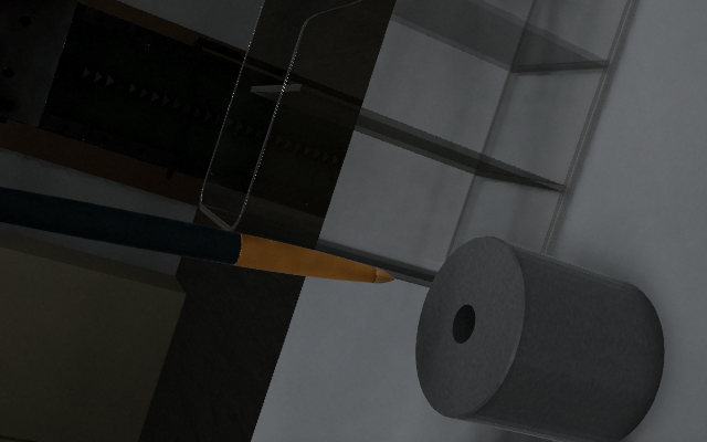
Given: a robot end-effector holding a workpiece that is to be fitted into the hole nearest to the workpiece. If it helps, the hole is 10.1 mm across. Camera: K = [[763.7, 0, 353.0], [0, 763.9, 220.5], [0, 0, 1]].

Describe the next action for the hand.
Swing the workpiece's back end 5° toward the top of the picture and 3° away from the viewer, pivoting on its leading end. Move the workpiece 6.0 mm toward the bottom of the picture and 5.6 mm toward the viewer. Then slide it straight in.
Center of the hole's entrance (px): (463, 323)
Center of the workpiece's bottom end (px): (395, 279)
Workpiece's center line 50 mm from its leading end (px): (202, 242)
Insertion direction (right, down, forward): [0.88, 0.28, 0.38]
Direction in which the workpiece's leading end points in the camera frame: [0.88, 0.20, 0.43]
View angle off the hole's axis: 58°
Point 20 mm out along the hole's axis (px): (395, 305)
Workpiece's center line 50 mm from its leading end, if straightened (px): (204, 223)
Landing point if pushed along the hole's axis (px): (458, 297)
